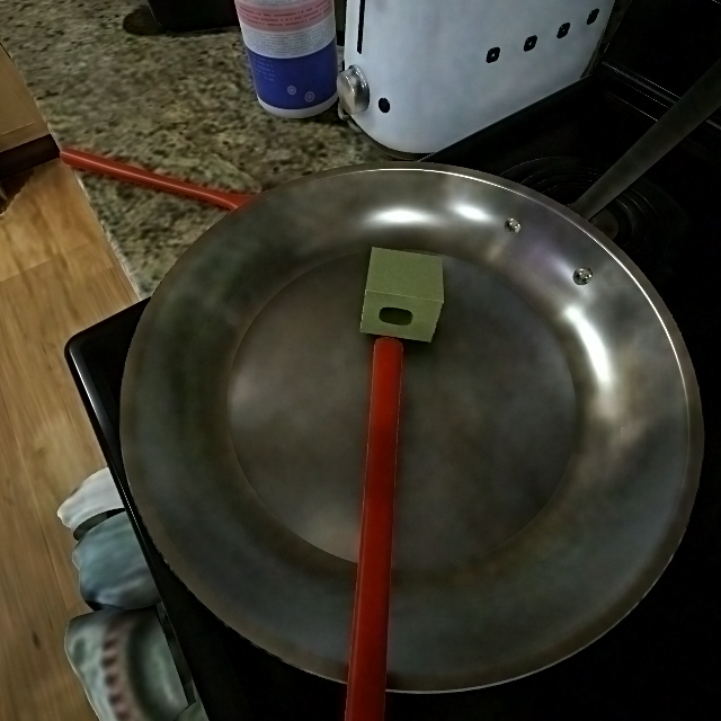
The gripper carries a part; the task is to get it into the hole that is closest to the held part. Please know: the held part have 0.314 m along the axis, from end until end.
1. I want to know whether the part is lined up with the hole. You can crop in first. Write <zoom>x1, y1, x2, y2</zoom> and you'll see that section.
<zoom>300, 270, 450, 420</zoom>
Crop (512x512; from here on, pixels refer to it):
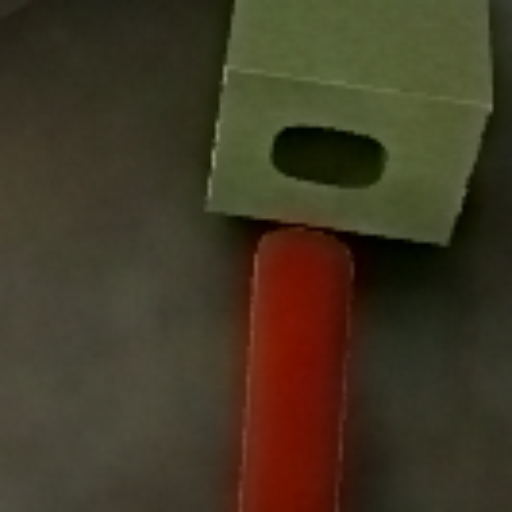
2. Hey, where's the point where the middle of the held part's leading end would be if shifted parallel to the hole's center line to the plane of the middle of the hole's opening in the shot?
(311, 158)
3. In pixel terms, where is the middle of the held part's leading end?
(305, 237)
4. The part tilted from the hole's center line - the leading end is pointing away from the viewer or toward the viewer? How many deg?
toward, 4°
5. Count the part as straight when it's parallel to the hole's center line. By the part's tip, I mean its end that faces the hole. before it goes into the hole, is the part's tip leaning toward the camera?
yes
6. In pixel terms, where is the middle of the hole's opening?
(328, 157)
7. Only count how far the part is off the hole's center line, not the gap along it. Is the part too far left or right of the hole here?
left
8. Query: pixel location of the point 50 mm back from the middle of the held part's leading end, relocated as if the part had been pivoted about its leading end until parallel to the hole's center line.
(286, 472)
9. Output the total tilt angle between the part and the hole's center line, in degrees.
4°
